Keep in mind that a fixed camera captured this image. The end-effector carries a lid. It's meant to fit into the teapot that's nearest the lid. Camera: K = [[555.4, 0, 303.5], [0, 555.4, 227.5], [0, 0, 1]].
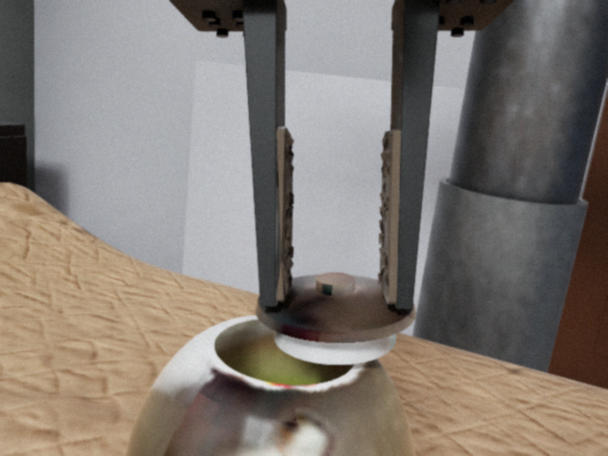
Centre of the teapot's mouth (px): (285, 348)
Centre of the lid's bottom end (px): (334, 335)
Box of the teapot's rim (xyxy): [214, 318, 355, 385]
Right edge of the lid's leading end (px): (395, 337)
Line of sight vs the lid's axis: 65°
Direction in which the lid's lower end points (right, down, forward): [0.00, 0.97, 0.24]
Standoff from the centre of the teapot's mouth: 2.5 mm
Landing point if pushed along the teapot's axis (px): (333, 343)
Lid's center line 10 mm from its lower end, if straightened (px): (338, 303)
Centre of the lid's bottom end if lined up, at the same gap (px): (286, 340)
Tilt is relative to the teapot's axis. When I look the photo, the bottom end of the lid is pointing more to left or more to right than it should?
right
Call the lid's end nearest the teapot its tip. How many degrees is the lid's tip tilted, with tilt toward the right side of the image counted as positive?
6°
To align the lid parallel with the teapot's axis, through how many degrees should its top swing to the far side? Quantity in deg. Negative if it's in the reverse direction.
1
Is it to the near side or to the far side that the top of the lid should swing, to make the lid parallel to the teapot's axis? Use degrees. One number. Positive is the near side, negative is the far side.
-1
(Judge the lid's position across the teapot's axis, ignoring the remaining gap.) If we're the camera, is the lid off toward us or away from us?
away from us
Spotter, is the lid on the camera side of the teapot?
No
